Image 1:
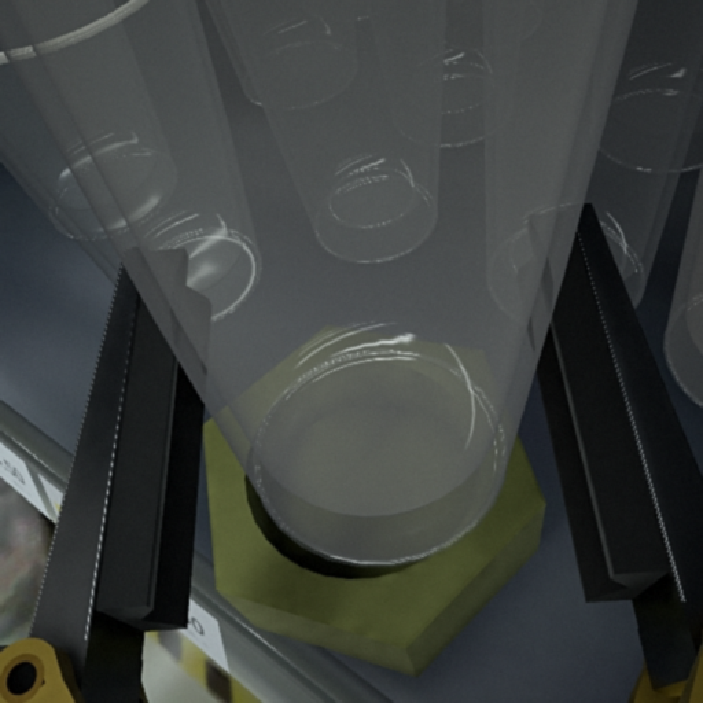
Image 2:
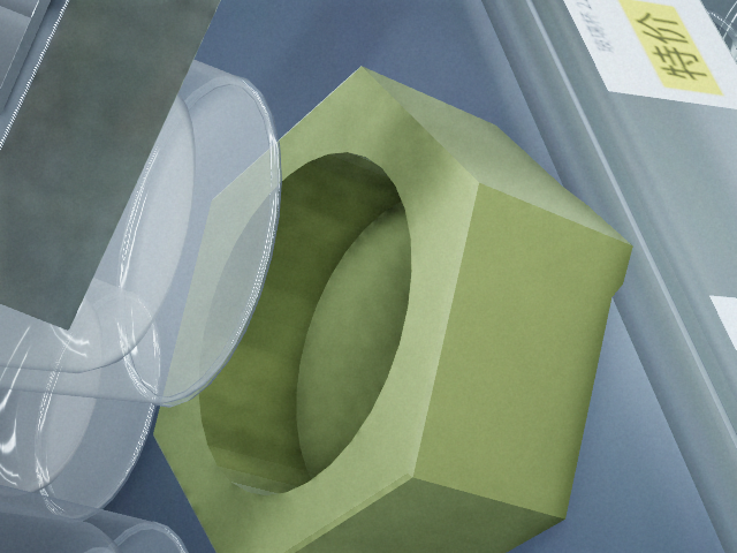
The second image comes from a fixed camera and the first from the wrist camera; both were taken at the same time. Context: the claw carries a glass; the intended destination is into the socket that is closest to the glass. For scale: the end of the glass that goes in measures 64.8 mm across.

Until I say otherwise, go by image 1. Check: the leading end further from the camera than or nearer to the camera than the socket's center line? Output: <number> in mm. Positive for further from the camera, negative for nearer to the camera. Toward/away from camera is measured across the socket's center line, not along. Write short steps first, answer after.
Image 1: leading end at [378, 449], socket at [359, 459]
Image 2: leading end at [201, 242], socket at [297, 320]
Let g be the gap along the axis, d the offset away from image 1's camera, and s the offset to the right in image 1
s ≈ 5.6 mm
In image 1 it looks 1.0 mm out along the axis: 0.47 g + 0.88 d - 0.03 s = 1.0
In image 2 it looks 21.2 mm out along the axis: 0.84 g - 0.1 d + 0.53 s = 21.2
Solving: g = 20.6 mm, d = -9.7 mm
Answer: -9.7

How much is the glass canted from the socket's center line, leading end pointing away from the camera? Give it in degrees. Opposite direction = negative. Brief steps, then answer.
If it were straight, the glass would be seen about 28° from end-on
It's seen about 32° from end-on
Its back end leans 32 - 28 = 4° further from the camera, so its leading end points nearer to the camera
Answer: -4

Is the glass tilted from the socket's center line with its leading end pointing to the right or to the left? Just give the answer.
left
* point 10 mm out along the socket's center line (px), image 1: [354, 443]
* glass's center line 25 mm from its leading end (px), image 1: [371, 387]
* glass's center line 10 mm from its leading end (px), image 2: [153, 230]
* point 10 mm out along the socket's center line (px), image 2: [254, 306]
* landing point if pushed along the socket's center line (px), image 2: [291, 273]
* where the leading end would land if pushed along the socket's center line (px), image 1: [388, 483]

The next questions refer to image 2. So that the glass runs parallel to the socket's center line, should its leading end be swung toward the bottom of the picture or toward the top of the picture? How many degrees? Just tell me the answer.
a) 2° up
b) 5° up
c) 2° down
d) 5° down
d

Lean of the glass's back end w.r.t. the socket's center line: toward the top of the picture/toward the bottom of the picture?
down
